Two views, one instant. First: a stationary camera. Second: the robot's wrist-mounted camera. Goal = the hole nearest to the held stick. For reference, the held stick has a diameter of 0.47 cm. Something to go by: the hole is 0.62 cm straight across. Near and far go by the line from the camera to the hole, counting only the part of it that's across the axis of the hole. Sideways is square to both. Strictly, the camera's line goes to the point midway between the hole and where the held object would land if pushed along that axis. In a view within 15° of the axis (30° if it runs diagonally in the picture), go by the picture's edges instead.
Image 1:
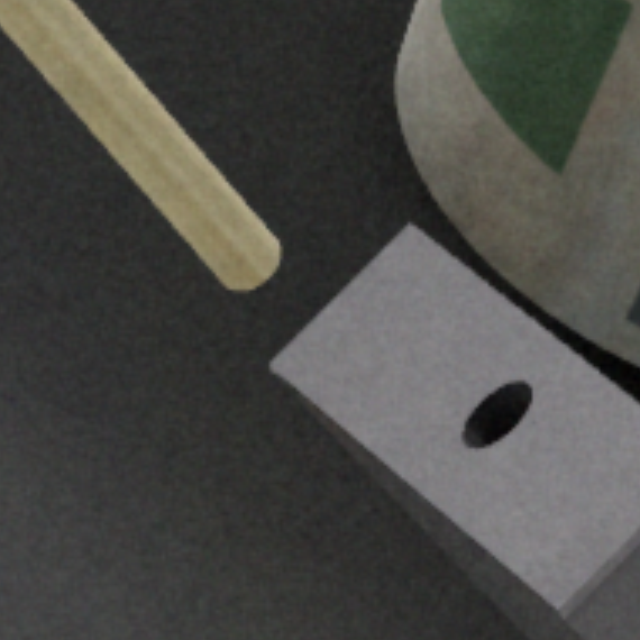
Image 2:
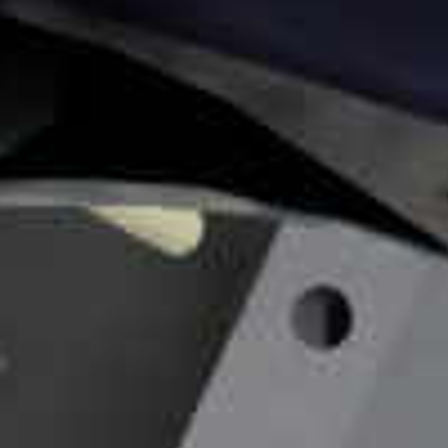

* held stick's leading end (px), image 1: (257, 270)
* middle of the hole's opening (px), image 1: (497, 415)
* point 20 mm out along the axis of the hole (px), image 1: (320, 229)
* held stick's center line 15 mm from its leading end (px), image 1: (131, 124)
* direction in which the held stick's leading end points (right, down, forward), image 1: [0.55, 0.65, 0.53]
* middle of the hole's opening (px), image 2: (321, 317)
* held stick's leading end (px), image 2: (181, 229)
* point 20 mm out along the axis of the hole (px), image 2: (232, 257)
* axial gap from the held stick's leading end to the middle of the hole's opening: 21 mm
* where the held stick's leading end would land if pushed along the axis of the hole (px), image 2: (277, 293)
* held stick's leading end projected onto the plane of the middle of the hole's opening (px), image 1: (444, 465)
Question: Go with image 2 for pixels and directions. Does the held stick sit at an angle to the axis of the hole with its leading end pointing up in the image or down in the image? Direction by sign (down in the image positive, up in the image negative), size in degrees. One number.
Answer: -4
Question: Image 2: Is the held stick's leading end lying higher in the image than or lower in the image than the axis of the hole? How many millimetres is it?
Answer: 3 mm higher
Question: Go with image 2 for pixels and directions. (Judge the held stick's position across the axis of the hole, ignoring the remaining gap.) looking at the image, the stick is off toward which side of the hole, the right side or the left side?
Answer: the left side
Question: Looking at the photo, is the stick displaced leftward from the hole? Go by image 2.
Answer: Yes
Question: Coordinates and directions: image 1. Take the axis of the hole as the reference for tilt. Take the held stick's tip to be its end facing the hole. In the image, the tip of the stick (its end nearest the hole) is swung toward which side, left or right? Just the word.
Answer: left
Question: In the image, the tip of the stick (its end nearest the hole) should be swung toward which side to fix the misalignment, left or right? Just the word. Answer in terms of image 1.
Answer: right
